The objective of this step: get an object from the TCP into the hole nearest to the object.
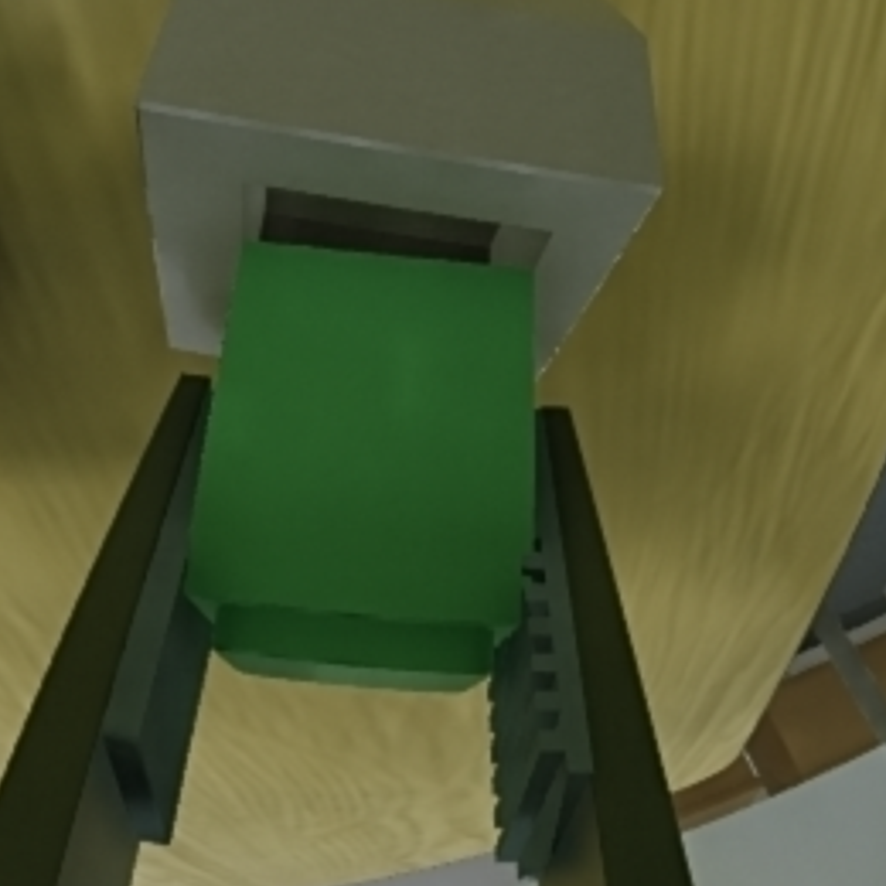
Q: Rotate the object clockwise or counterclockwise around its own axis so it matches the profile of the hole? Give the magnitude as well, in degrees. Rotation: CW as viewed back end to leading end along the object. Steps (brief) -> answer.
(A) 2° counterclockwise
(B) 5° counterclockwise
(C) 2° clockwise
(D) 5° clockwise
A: Across its leading end, its midline runs from (253, 306) to (511, 332)
Matched to the hole, that would run from (252, 301) to (509, 336)
So it's rolled about 5° counterclockwise
So: D

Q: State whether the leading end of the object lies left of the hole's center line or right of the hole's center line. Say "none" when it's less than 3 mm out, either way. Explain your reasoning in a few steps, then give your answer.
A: Leading end at (382, 320), hole at (379, 284)
Gap along the axis ≈ 3.3 mm
Pushed straight in, it lands at (384, 297)
Its miss has a component of 6.9 px right
Scale that way ≈ 8.13 px/mm
Offset = 6.9 / 8.13 = 0.8 mm
So: none

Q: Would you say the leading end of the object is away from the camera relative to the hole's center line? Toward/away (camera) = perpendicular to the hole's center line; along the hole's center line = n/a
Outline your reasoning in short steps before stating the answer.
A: Leading end at (382, 320), hole at (379, 284)
Gap along the axis ≈ 3.3 mm
Pushed straight in, it lands at (384, 297)
Its miss has a component of 12.3 px away from the camera
Scale that way ≈ 3.94 px/mm
Offset = 12.3 / 3.94 = 3.1 mm
So: yes

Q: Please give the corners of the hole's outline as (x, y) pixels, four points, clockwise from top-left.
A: (241, 181), (554, 231), (485, 360), (241, 324)

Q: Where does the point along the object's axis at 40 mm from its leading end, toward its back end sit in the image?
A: (353, 648)

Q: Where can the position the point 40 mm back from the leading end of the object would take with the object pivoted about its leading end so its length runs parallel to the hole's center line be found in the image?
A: (348, 647)

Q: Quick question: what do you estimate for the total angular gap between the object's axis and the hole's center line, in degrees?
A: 1°
